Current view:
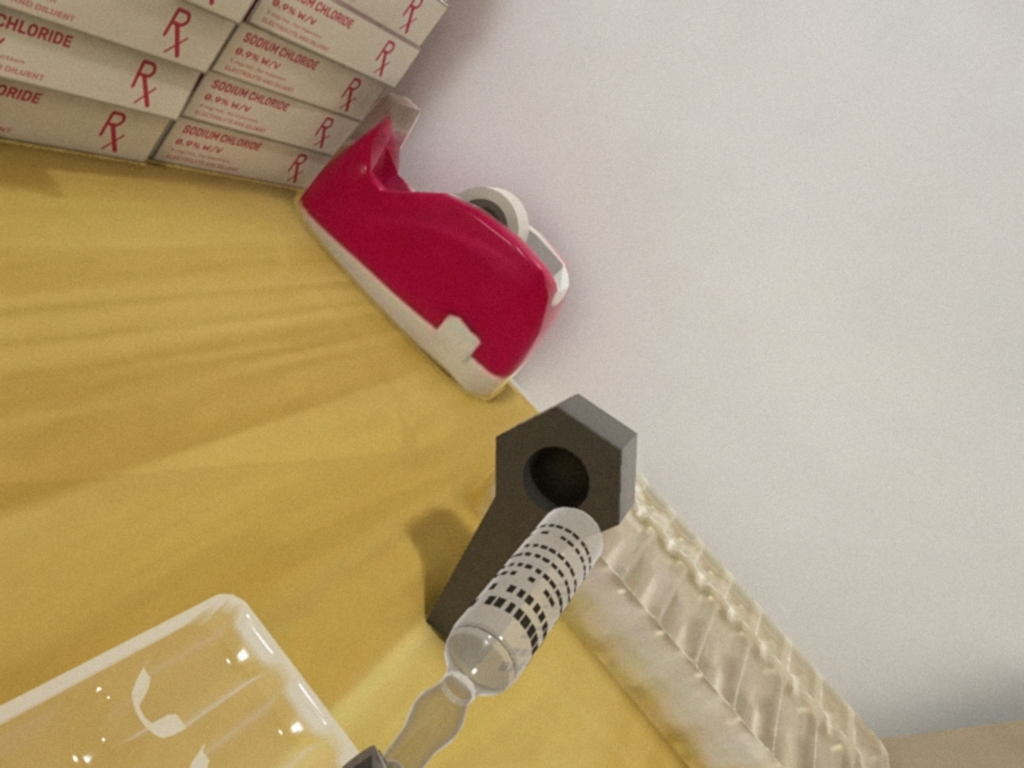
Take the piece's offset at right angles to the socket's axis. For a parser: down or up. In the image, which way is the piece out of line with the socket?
down
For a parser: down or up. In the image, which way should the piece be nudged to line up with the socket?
up
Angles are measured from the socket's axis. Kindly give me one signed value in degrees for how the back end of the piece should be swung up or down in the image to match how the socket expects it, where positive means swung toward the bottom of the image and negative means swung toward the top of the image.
-13°
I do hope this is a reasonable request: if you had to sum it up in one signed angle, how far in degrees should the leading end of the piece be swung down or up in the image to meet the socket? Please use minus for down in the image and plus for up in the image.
-13°
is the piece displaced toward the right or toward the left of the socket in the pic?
toward the right
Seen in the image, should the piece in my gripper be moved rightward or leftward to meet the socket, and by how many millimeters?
Leftward, 8.1 mm
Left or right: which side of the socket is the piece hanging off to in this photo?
right
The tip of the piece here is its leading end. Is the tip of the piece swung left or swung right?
It's swung right.
